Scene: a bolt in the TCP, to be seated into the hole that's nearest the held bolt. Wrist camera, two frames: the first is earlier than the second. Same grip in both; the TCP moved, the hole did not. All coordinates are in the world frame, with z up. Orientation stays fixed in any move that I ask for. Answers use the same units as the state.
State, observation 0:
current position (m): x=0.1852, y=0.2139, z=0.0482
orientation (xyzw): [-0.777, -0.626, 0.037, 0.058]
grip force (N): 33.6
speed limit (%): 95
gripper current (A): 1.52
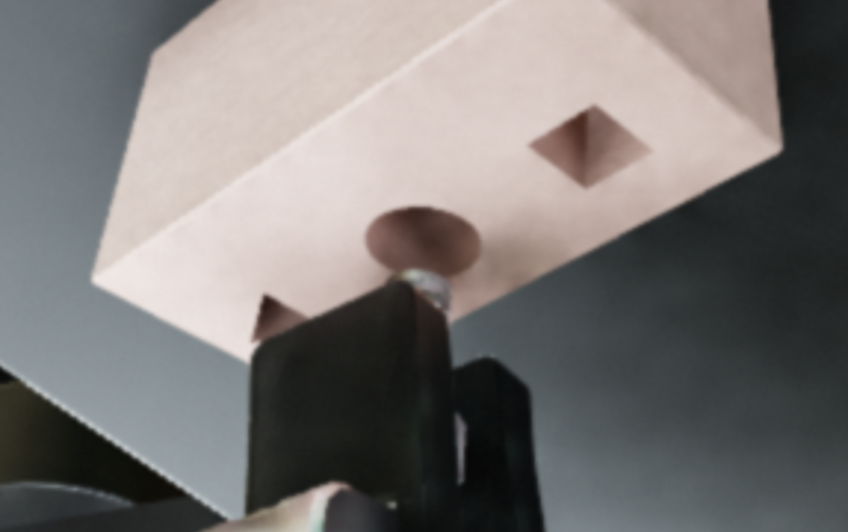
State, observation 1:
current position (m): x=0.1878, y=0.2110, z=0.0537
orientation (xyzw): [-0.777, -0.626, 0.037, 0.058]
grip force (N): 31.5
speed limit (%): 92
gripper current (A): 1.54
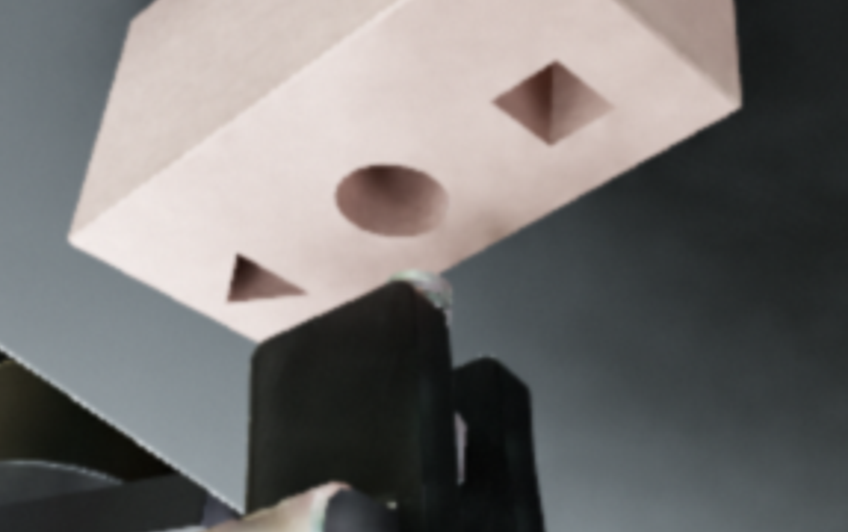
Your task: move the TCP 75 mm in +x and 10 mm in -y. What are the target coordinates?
x=0.2628, y=0.2010, z=0.0537

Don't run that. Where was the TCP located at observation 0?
x=0.1852, y=0.2139, z=0.0482

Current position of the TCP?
x=0.1878, y=0.2110, z=0.0537
